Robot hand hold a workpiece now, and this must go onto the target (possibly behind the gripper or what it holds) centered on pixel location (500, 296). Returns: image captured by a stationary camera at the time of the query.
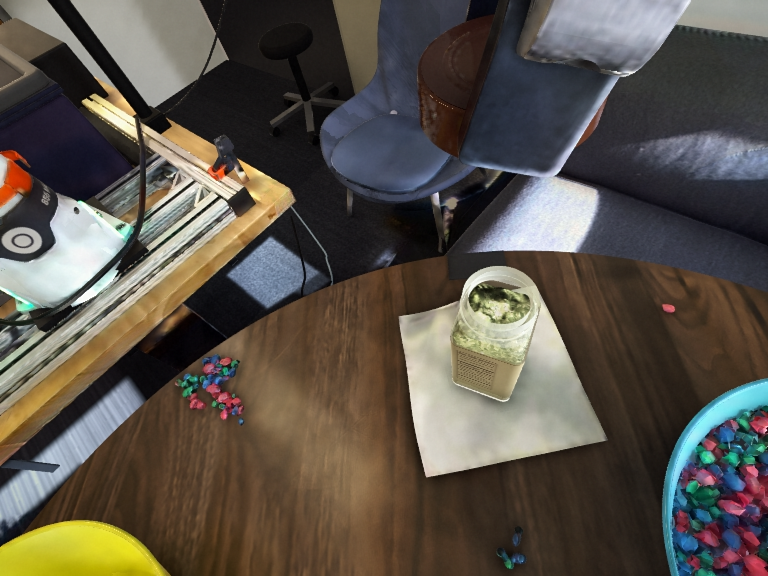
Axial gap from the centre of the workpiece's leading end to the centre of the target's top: 107.9 mm
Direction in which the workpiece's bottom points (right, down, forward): [0.14, 0.50, 0.85]

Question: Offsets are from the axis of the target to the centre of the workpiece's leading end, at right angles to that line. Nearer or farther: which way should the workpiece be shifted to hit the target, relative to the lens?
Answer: Farther

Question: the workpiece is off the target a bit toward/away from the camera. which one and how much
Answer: toward, 8.1 mm
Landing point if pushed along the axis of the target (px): (482, 307)

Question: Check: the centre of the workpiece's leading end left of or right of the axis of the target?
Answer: Left

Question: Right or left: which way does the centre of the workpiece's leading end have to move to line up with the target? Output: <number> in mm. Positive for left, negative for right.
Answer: -7.8
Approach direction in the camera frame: [0.17, 0.53, 0.83]

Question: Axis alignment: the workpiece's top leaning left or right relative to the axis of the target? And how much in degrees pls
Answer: 2 degrees right
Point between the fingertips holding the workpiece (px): (499, 104)
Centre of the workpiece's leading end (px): (505, 106)
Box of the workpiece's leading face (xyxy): [418, 58, 600, 167]
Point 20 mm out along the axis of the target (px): (504, 274)

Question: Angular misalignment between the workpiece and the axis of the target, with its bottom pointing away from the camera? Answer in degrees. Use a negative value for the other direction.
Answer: 1
